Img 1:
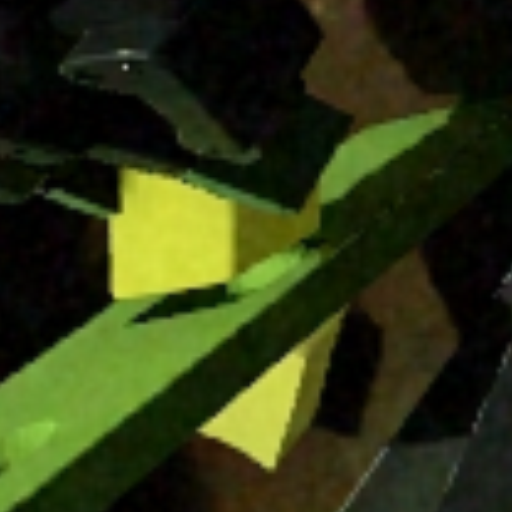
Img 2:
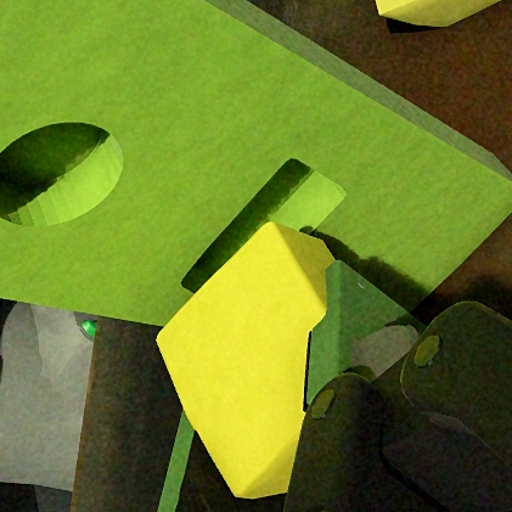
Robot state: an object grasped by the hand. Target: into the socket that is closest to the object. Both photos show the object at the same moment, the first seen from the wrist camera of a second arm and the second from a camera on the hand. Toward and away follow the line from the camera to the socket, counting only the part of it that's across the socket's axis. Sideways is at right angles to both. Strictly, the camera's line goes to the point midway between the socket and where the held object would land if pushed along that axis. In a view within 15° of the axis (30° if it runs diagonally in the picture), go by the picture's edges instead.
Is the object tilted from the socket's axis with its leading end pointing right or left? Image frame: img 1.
left
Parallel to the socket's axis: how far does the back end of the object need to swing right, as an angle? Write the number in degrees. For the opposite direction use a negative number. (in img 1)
-5
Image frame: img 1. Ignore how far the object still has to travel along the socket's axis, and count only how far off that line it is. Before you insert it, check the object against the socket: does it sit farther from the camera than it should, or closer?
Closer
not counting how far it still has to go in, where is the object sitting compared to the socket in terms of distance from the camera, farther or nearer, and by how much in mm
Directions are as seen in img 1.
nearer, 9.6 mm
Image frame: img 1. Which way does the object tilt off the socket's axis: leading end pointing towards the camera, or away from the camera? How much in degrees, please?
towards, 1°
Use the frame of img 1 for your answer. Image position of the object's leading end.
(221, 264)
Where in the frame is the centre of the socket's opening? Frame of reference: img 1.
(232, 279)
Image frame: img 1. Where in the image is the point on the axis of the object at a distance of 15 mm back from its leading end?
(218, 205)
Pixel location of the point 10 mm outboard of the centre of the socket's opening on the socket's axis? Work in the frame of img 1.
(225, 243)
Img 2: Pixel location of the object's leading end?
(234, 289)
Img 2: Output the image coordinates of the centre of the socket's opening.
(260, 240)
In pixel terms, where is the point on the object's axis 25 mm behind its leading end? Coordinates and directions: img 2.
(296, 401)
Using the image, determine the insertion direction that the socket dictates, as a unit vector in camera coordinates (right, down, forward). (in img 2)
[-0.43, -0.63, 0.64]
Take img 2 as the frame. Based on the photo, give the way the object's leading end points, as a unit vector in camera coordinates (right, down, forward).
[-0.45, -0.68, 0.58]
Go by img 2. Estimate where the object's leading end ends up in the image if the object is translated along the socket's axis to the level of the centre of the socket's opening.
(216, 257)
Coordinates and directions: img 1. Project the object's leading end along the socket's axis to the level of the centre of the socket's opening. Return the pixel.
(227, 295)
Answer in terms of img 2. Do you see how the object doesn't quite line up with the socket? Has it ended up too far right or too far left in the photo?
It's ended up too far left.
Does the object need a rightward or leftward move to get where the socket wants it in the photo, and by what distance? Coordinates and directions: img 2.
Rightward, 9.4 mm
